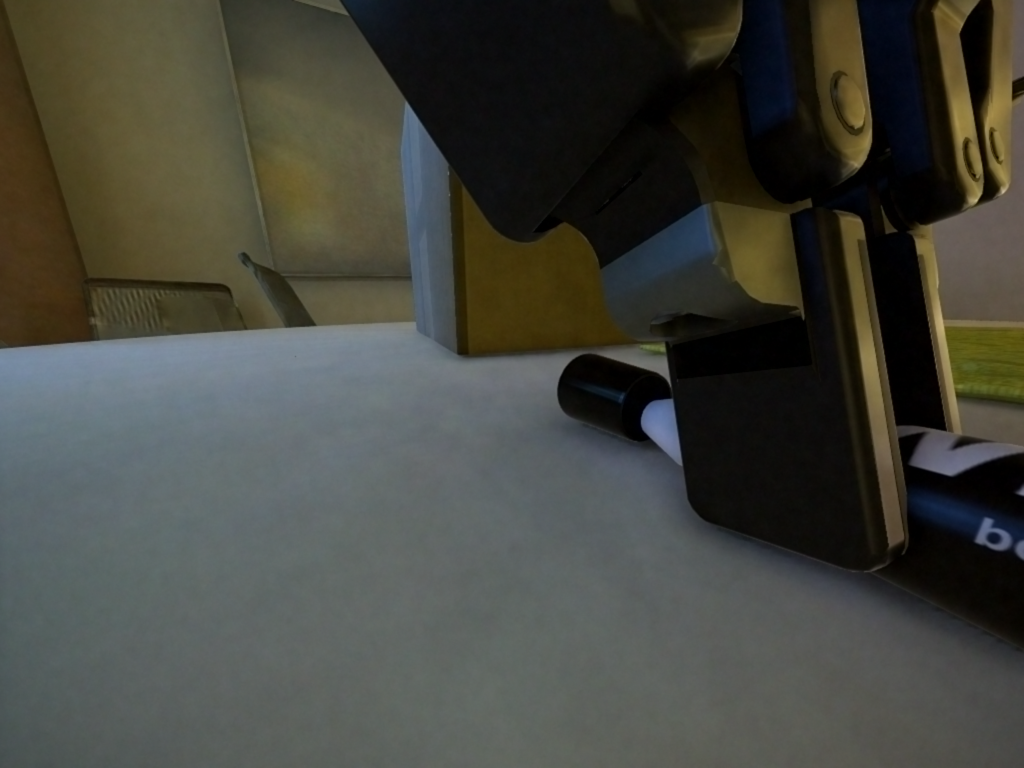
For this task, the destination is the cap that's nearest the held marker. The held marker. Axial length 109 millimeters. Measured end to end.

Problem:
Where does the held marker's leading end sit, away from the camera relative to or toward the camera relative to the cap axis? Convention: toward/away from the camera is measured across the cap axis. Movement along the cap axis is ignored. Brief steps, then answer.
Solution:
Leading end at (654, 417), cap at (647, 408)
Gap along the axis ≈ 1.6 mm
Pushed straight in, it lands at (648, 415)
Its miss has a component of 4.2 px away from the camera
Scale that way ≈ 3.06 px/mm
Offset = 4.2 / 3.06 = 1.4 mm
=> away
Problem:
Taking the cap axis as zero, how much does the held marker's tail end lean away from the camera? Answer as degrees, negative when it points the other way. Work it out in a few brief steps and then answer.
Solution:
Leading end at (654, 417)
30 mm back along its center line: (828, 477)
If it were straight, that would be at (828, 480)
The difference has a component of 0.7 px toward the camera
At about 3.01 px/mm, that's 0.7 / 3.01 = 0.2 mm
Its tail end leans asin(0.2 / 30) = 0° that way
=> 0
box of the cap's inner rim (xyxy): [621, 376, 670, 438]
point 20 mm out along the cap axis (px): (739, 439)
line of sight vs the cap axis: 50°
